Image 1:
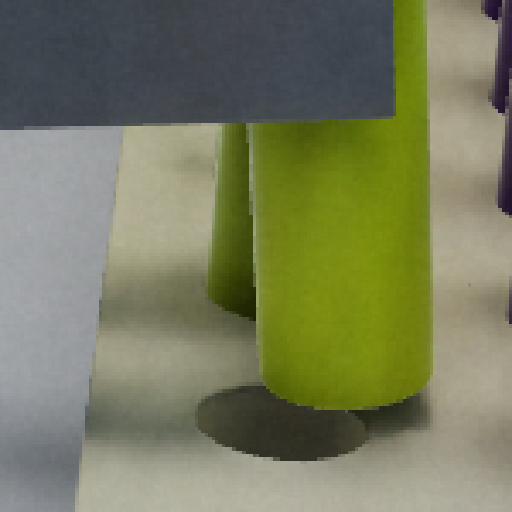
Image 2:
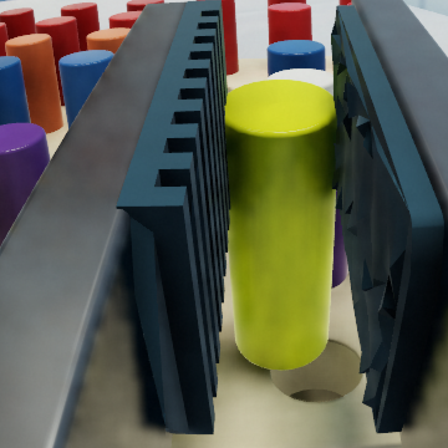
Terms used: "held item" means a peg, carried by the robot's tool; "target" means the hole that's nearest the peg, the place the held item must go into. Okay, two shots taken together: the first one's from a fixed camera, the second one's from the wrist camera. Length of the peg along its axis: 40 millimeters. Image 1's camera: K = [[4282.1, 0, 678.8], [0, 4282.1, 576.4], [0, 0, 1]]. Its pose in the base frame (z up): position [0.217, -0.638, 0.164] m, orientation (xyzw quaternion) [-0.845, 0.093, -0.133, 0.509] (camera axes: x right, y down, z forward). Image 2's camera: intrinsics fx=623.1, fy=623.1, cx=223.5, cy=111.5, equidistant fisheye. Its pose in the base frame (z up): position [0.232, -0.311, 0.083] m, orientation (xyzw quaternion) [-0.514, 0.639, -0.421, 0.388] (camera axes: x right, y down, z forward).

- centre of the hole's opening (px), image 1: (282, 421)
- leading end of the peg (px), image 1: (347, 375)
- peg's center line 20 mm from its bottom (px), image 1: (339, 148)
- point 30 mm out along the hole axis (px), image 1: (316, 74)
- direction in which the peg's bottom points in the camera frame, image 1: [0.00, 0.89, 0.46]
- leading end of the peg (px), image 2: (281, 336)
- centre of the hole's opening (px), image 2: (316, 367)
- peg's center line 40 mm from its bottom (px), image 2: (277, 105)
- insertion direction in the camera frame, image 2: [0.06, 0.94, 0.34]
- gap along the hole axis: 2 mm
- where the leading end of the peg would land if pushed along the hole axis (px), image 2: (281, 347)
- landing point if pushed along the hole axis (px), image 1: (345, 400)

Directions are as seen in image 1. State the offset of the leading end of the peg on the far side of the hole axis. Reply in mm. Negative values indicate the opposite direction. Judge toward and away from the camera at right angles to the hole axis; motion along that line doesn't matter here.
5

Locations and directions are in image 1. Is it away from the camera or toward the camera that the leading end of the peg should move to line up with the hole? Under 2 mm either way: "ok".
toward

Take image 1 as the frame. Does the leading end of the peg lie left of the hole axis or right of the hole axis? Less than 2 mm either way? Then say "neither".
right

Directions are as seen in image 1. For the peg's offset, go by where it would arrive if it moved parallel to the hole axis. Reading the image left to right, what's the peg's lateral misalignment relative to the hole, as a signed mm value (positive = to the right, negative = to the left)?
+5 mm

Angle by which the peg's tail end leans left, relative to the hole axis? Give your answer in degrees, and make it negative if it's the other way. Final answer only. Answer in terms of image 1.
7

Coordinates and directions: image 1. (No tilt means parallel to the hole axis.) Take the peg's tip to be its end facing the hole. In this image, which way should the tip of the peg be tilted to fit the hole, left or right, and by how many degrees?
Left, 7 degrees

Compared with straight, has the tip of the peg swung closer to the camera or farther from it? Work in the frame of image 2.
farther

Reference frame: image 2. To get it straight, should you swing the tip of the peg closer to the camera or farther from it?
closer
